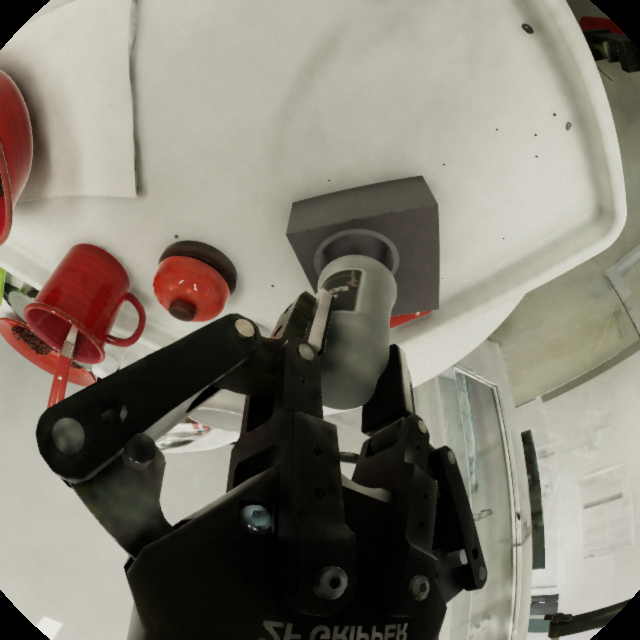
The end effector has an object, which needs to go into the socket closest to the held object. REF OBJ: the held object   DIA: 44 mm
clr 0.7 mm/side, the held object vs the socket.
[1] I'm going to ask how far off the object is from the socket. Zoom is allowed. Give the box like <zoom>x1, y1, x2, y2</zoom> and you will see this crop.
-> <zoom>190, 190, 500, 500</zoom>
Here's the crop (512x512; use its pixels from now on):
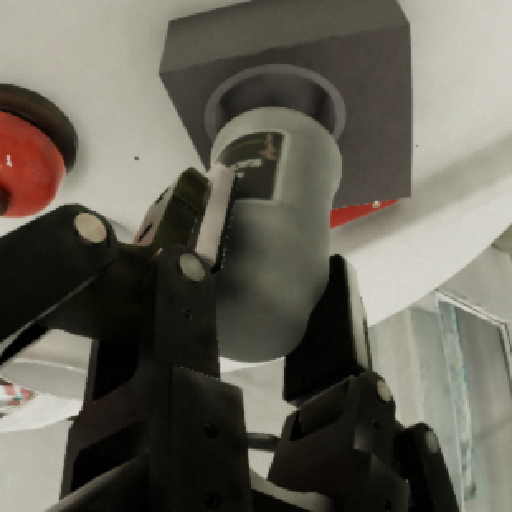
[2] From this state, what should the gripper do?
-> Swing the object's rear end 8° right and 15° away from the camera, pivoting on its leading end. Move the object 0.6 mm right. Then guide it straight in.
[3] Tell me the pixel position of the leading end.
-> (276, 164)
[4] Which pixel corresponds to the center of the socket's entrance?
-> (275, 121)
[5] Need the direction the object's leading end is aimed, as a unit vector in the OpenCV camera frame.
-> [0.21, -0.63, 0.75]
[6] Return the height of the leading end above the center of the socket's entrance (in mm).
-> 20.6
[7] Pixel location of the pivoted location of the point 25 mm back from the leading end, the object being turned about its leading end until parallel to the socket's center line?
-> (279, 225)
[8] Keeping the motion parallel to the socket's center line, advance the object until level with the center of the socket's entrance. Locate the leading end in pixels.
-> (273, 122)
